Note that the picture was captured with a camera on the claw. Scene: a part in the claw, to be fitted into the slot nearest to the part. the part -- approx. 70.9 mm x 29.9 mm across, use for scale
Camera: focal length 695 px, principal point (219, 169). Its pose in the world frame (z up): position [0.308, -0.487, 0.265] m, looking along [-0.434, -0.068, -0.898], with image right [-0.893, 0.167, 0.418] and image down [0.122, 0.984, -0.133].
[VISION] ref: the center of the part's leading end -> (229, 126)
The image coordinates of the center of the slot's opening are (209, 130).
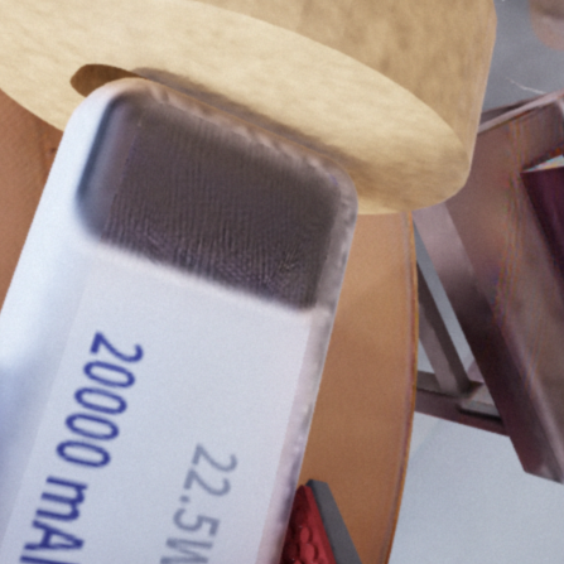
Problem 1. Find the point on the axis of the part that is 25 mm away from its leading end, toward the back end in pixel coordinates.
(201, 226)
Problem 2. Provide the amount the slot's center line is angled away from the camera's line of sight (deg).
72
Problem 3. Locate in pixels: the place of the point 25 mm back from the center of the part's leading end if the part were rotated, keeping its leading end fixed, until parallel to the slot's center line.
(200, 225)
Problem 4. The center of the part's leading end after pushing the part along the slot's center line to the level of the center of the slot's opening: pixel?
(230, 123)
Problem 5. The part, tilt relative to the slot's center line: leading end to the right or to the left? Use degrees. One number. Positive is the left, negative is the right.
+1
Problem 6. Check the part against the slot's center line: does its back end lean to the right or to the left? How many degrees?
1° right
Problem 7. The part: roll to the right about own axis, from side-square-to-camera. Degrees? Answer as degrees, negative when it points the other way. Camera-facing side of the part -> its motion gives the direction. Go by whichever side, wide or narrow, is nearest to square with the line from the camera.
+22
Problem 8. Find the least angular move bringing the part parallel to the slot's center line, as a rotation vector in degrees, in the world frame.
[0, 0, -1]
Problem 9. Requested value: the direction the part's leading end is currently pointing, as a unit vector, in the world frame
[-0.46, -0.89, 0.00]
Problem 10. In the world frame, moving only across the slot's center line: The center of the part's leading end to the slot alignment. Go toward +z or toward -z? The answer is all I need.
-z
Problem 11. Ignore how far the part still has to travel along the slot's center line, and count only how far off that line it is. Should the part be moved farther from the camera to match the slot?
Yes
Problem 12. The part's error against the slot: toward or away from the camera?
Toward
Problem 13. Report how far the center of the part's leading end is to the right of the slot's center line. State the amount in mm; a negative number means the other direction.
+4.5
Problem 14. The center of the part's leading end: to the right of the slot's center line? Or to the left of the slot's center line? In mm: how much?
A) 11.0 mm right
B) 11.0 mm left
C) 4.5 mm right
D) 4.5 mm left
C
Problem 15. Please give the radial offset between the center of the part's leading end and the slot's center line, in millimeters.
11.3
